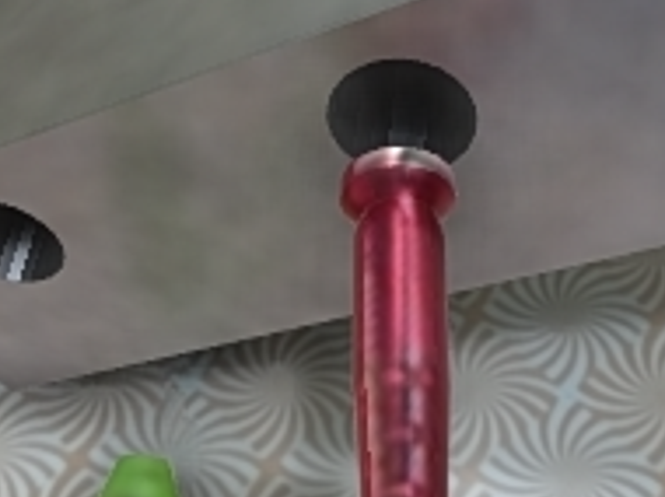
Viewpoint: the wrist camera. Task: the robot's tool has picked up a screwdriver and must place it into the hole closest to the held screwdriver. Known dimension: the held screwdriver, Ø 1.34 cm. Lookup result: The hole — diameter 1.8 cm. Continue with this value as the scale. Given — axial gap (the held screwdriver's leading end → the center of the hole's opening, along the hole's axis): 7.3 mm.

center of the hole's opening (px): x=401, y=120
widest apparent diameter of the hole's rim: 152 px
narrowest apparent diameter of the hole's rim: 116 px
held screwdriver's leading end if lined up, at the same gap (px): x=397, y=165
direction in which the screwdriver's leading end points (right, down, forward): [-0.01, -0.92, 0.40]
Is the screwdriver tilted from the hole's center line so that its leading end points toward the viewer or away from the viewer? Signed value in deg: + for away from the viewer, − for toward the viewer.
-6
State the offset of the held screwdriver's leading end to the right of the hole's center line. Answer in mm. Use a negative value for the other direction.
0.2
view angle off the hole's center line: 43°
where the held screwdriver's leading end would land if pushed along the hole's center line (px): x=402, y=133
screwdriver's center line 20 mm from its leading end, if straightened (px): x=383, y=314
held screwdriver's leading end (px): x=397, y=178
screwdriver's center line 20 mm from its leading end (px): x=400, y=325
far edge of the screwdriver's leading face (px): x=393, y=212
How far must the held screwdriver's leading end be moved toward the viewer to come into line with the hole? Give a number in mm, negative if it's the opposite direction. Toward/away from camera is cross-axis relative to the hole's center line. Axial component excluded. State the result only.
2.0
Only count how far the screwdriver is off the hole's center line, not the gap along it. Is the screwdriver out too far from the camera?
Yes
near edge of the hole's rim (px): x=407, y=58
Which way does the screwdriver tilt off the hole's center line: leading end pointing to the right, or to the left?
left
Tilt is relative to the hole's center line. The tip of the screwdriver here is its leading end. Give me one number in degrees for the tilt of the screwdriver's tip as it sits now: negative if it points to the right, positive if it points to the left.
+6°
